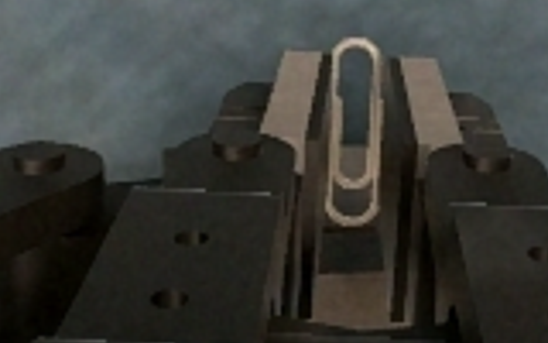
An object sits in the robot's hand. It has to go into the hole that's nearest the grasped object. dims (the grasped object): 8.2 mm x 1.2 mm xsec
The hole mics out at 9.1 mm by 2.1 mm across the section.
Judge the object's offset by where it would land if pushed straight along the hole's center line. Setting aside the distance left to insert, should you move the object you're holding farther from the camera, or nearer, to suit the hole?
Farther
